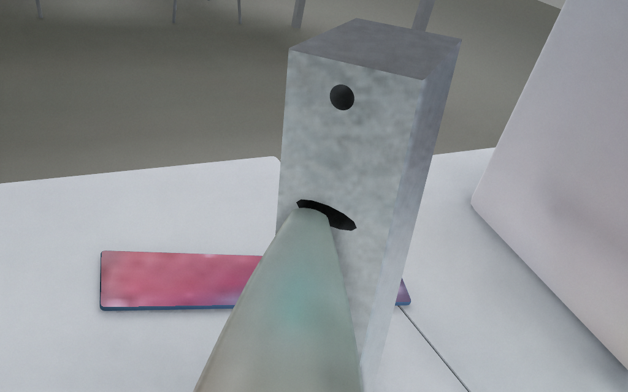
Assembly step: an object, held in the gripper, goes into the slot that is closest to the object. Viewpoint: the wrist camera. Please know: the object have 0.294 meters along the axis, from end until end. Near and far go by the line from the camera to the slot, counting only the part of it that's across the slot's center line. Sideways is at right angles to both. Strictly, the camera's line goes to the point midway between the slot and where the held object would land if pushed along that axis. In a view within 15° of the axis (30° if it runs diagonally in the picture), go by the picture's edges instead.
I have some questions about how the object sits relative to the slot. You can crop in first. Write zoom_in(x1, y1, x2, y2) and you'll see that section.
zoom_in(50, 52, 390, 392)
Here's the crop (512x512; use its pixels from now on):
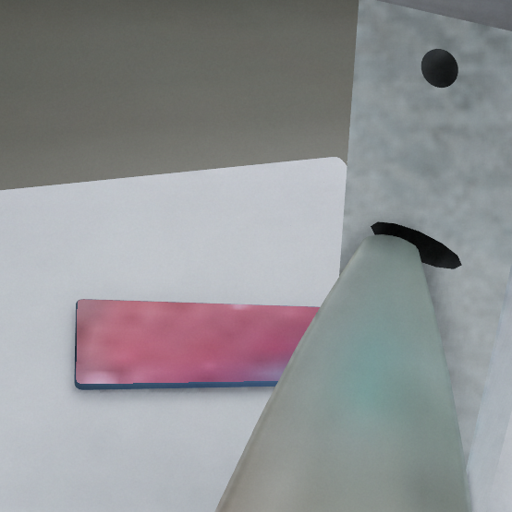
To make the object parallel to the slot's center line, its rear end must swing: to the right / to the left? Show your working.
Leading end at (391, 240)
30 mm back along its center line: (364, 416)
If it were straight, that would be at (256, 389)
The difference has a component of 98.7 px to the right
At about 10.81 px/mm, that's 98.7 / 10.81 = 9.1 mm
Its rear end leans asin(9.1 / 30) = 18° that way, so its leading end points to the left
So: Left
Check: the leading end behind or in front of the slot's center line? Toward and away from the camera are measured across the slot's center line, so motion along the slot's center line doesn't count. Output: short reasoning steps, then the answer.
Leading end at (391, 240), slot at (415, 245)
Gap along the axis ≈ 3.6 mm
Pushed straight in, it lands at (403, 227)
Its miss has a component of 5.6 px toward the viewer
Scale that way ≈ 6.06 px/mm
Offset = 5.6 / 6.06 = 0.9 mm
So: In front
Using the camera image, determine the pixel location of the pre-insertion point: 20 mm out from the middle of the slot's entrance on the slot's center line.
(342, 331)
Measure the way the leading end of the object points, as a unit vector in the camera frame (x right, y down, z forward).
[0.08, -0.51, 0.85]
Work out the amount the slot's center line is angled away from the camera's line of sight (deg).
38
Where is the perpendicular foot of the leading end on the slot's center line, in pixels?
(404, 258)
